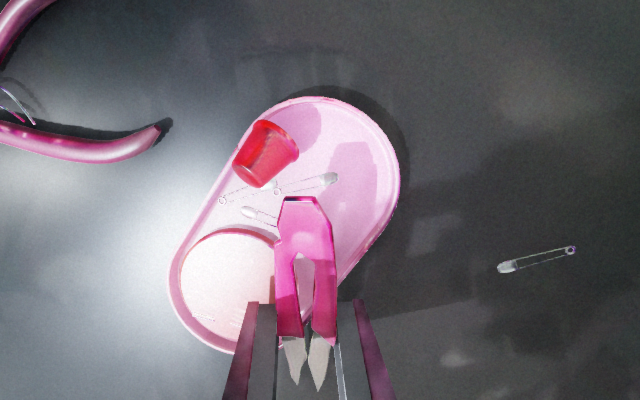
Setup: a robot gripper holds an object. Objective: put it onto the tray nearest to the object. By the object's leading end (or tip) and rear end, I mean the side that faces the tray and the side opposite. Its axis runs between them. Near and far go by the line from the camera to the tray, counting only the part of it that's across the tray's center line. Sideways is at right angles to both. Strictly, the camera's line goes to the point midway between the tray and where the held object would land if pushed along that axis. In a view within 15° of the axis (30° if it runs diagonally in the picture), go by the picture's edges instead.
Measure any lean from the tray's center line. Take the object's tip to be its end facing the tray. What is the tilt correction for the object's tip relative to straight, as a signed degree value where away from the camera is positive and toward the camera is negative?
+12°
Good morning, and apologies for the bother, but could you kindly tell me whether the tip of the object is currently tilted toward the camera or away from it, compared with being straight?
Toward
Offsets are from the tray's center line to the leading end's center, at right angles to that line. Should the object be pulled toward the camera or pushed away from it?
pulled
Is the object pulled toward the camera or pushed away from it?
pushed
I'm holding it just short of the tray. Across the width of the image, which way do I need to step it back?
To the left.
